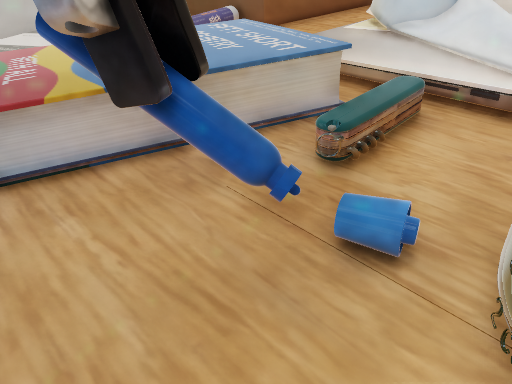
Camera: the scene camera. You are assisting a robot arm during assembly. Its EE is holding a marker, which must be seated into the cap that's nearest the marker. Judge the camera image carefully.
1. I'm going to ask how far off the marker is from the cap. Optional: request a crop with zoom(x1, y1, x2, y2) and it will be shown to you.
zoom(210, 50, 440, 280)
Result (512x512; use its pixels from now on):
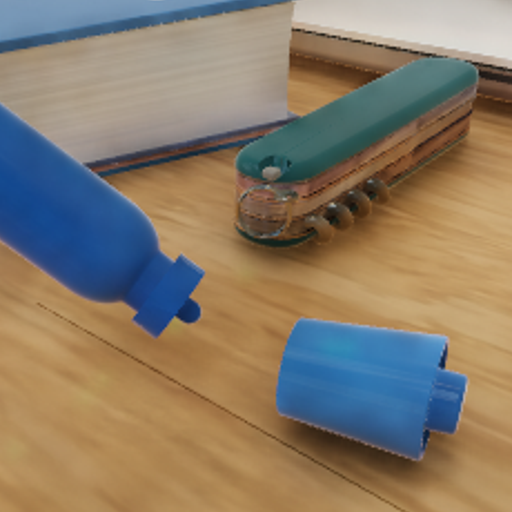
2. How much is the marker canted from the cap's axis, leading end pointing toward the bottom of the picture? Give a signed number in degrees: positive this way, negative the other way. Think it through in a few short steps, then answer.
Leading end at (199, 319)
30 mm back along its center line: (42, 203)
If it were straight, that would be at (31, 282)
The difference has a component of 75.3 px toward the top of the picture
At about 6.22 px/mm, that's 75.3 / 6.22 = 12.1 mm
Its back end leans asin(12.1 / 30) = 24° that way, so its leading end points toward the bottom of the picture
Final answer: 24
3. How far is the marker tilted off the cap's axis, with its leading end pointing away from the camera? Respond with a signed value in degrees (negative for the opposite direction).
22
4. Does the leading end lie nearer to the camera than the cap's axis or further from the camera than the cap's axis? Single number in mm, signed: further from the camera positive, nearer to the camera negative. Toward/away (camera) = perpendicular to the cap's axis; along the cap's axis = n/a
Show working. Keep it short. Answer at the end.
Leading end at (199, 319), cap at (291, 366)
Gap along the axis ≈ 14.1 mm
Pushed straight in, it lands at (288, 338)
Its miss has a component of 8.2 px nearer to the camera
Scale that way ≈ 1.42 px/mm
Offset = 8.2 / 1.42 = 5.8 mm
Final answer: -5.8
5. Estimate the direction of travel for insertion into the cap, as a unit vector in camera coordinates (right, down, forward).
[0.89, 0.20, -0.40]
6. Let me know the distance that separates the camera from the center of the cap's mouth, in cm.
14.4 cm
